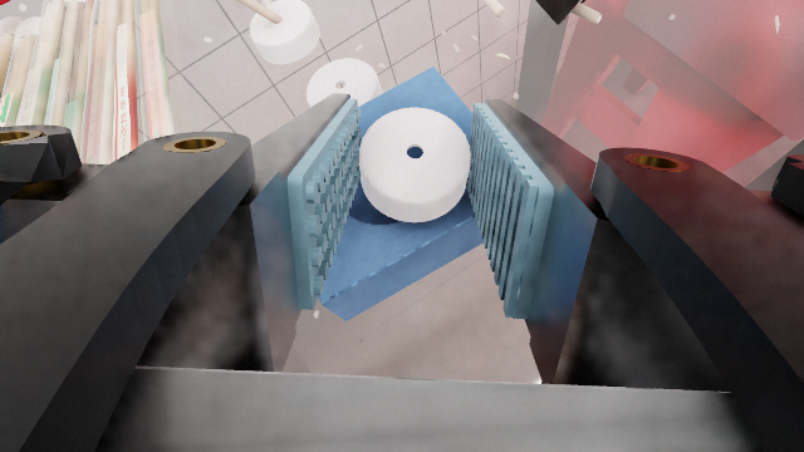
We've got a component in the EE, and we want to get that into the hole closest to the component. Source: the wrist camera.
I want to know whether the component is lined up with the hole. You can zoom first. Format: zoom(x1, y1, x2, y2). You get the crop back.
zoom(240, 20, 600, 380)
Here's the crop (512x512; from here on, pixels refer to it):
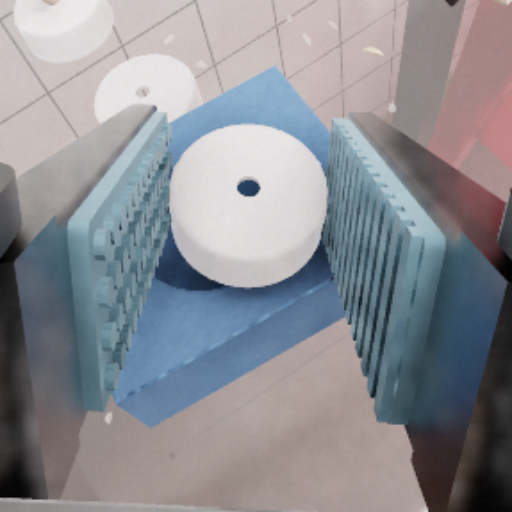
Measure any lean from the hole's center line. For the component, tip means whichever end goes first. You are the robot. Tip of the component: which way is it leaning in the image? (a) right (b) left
b
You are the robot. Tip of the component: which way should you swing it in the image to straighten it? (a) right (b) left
a
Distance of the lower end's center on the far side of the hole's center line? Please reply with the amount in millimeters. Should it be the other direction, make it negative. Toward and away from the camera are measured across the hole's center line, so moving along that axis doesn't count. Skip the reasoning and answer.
-8
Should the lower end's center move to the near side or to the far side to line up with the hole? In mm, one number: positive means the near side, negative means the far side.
-8
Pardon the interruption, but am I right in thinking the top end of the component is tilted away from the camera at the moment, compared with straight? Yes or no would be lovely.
No
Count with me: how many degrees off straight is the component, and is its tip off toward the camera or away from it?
5 degrees, away from the camera.
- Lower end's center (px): (246, 217)
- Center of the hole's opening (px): (206, 218)
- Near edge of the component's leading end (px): (269, 284)
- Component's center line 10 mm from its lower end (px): (248, 191)
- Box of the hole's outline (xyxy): [130, 153, 286, 290]
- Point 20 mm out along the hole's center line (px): (184, 163)
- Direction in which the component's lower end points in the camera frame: [0.00, 0.38, 0.93]
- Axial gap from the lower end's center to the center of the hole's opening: 8 mm
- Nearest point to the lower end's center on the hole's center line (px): (198, 198)
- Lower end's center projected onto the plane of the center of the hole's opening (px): (252, 237)
